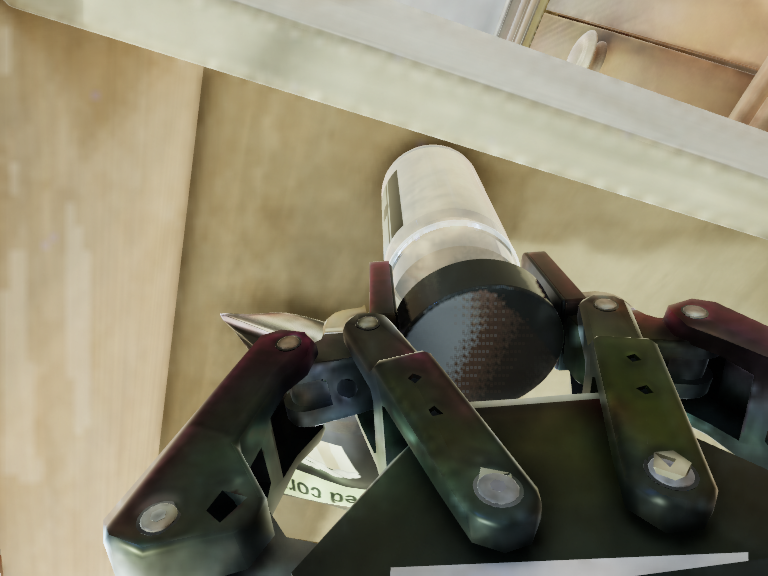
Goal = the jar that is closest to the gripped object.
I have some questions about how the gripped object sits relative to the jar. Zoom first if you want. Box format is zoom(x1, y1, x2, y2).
zoom(300, 190, 610, 500)
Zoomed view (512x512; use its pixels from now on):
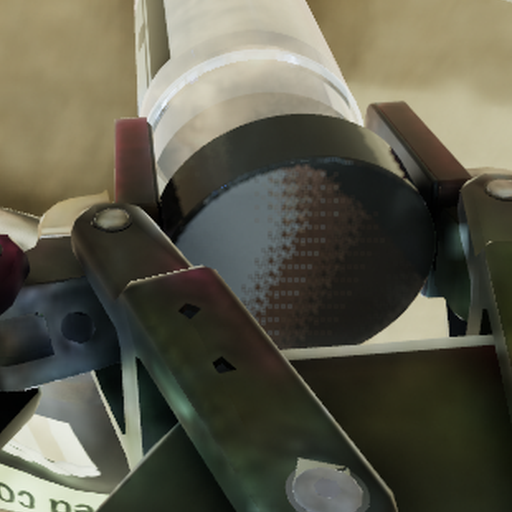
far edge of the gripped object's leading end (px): (301, 311)
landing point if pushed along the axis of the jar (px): (275, 197)
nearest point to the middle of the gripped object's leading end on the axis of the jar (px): (267, 216)
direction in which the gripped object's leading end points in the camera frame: [-0.09, -0.58, 0.81]

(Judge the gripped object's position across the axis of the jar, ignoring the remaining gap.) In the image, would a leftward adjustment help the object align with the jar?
Yes
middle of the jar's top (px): (261, 190)

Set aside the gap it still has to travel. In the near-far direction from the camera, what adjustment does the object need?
Move it nearer the camera.

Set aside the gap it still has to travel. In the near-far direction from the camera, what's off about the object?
It's too far from the camera.
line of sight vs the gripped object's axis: 42°
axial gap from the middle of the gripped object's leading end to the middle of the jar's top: 7.7 mm
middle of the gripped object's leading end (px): (281, 223)
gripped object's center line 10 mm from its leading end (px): (295, 262)

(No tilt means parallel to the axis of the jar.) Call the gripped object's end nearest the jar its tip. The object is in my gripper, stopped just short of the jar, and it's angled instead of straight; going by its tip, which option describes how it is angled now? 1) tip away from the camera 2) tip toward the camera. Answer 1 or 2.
2

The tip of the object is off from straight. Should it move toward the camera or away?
away
